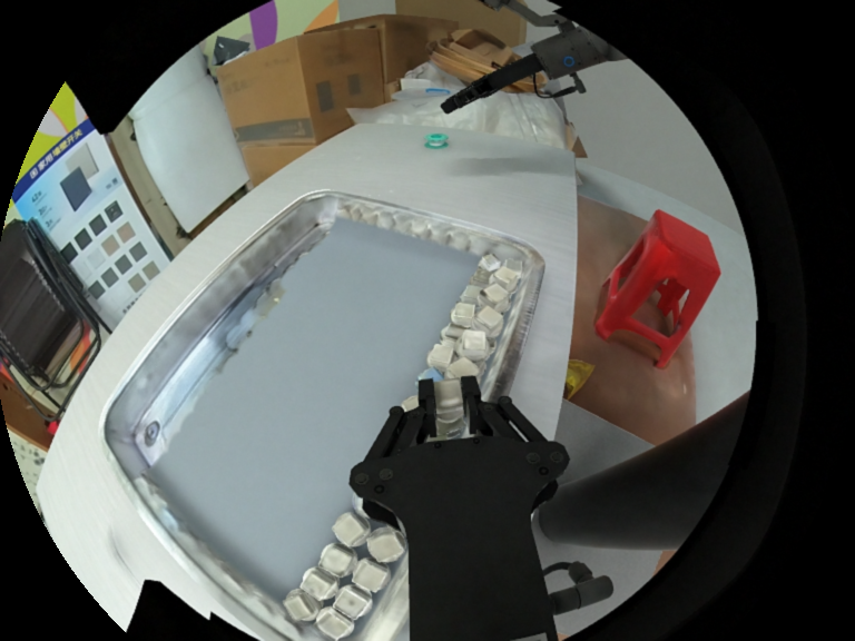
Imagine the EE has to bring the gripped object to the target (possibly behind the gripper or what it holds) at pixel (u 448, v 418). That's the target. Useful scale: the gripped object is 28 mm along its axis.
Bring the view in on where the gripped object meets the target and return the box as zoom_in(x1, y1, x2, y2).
zoom_in(380, 370, 500, 490)
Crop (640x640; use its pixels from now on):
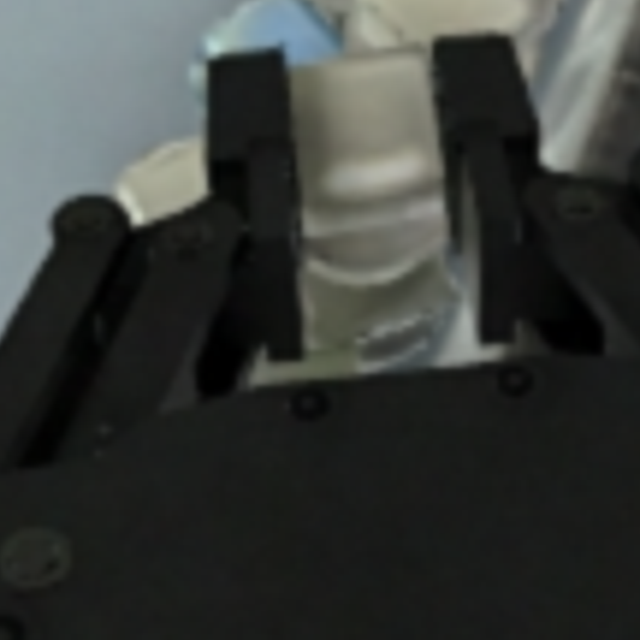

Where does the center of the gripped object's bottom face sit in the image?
(359, 215)

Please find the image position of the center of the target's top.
(367, 259)

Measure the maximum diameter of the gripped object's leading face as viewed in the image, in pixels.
157 px

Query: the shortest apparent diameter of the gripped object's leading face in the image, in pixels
143 px

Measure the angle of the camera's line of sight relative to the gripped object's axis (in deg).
21°

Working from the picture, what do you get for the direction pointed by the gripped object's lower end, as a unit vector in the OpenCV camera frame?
[0.04, 0.62, 0.78]

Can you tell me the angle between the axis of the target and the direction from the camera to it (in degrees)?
19°

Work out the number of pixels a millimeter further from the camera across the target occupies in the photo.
6.7

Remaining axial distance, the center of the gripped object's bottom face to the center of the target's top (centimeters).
Hard to tell at this size: roughly 0.8 to 3.2 cm. A closer look would settle it.

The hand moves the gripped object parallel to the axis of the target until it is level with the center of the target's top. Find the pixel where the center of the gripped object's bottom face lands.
(352, 274)

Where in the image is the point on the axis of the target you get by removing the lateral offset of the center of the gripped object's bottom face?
(375, 199)

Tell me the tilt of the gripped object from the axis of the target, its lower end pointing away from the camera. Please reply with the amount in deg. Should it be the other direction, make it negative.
-1

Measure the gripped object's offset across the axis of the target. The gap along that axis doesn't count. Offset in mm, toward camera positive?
2 mm

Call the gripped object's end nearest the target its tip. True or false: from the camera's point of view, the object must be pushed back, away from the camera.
True

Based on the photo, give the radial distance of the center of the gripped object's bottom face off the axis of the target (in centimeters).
0.3 cm
